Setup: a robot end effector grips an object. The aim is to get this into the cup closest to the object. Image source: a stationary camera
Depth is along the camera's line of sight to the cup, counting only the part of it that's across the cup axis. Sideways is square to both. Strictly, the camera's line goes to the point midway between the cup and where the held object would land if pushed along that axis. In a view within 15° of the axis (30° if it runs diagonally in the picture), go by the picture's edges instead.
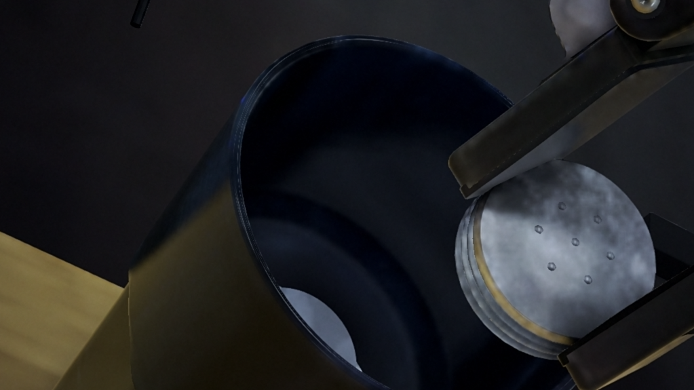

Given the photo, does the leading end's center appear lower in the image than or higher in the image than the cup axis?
lower
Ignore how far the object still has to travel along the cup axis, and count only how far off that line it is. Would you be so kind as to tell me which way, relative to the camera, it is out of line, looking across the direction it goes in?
Toward the camera
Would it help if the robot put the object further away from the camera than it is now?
Yes
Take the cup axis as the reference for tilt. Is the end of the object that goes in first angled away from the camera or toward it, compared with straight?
away
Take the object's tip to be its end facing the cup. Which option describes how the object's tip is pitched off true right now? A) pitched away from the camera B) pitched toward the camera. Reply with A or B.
A
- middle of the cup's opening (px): [428, 218]
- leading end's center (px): [545, 267]
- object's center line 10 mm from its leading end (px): [573, 243]
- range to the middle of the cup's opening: 34.3 cm
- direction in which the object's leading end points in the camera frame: [-0.37, 0.42, 0.83]
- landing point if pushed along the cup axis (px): [440, 354]
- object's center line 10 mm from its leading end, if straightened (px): [582, 236]
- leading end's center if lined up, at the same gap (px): [527, 126]
